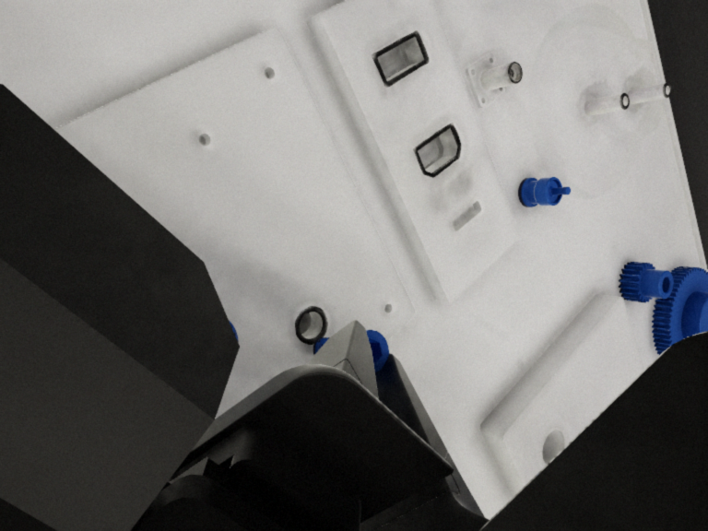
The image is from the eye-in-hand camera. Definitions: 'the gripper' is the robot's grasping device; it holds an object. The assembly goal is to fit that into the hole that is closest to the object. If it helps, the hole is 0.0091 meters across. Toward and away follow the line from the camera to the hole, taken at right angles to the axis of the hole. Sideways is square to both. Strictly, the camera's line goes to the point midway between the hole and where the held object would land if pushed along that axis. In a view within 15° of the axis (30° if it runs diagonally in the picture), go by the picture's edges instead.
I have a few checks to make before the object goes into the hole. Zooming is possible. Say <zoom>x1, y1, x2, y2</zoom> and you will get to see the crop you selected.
<zoom>270, 290, 390, 410</zoom>
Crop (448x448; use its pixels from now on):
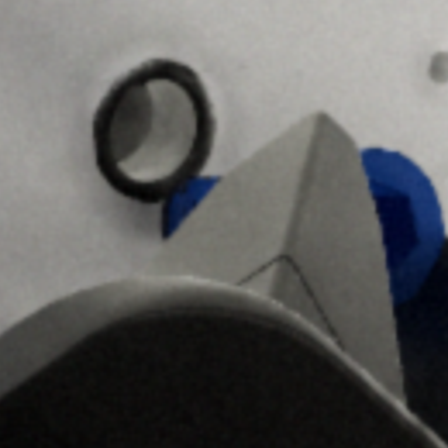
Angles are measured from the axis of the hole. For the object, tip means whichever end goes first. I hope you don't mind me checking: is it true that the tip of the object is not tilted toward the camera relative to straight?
Yes
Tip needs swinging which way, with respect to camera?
Toward the camera.
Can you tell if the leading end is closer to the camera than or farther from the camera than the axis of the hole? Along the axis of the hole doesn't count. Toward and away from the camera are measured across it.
farther
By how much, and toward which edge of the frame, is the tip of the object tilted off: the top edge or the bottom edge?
10° toward the bottom edge
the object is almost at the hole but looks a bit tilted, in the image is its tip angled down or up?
its tip is angled down.
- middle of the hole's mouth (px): [155, 131]
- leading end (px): [198, 221]
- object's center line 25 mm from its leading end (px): [360, 227]
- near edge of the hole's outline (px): [113, 115]
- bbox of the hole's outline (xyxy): [110, 80, 199, 182]
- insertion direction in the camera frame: [-0.56, -0.07, 0.83]
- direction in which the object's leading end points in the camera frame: [-0.55, 0.11, 0.83]
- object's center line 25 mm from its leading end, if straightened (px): [362, 288]
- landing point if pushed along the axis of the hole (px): [172, 211]
